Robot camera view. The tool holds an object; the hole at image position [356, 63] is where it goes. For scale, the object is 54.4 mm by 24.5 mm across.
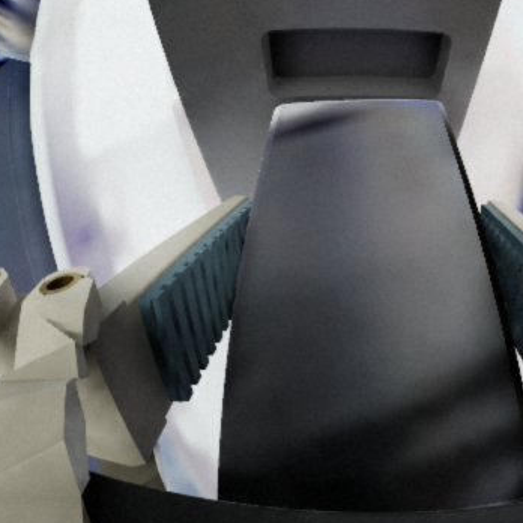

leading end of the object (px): (359, 127)
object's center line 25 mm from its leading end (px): (361, 175)
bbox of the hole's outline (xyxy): [259, 31, 454, 98]
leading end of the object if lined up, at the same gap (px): (356, 71)
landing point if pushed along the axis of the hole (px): (358, 119)
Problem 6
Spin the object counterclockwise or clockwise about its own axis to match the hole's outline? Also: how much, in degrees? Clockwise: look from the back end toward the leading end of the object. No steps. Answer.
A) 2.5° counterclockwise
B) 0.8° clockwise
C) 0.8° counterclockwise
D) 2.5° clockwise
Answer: D
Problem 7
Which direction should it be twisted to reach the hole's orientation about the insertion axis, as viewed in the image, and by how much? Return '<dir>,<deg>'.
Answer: clockwise,2.5
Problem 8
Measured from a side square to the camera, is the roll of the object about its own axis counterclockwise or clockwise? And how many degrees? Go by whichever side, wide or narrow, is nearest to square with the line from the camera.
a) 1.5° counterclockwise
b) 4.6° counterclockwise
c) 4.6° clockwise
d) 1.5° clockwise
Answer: d
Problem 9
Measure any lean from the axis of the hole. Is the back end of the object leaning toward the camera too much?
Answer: Yes
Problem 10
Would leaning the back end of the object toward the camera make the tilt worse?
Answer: Yes
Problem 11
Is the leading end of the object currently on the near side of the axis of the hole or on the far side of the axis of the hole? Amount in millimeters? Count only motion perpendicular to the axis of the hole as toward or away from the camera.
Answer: 23.2 mm to the far side
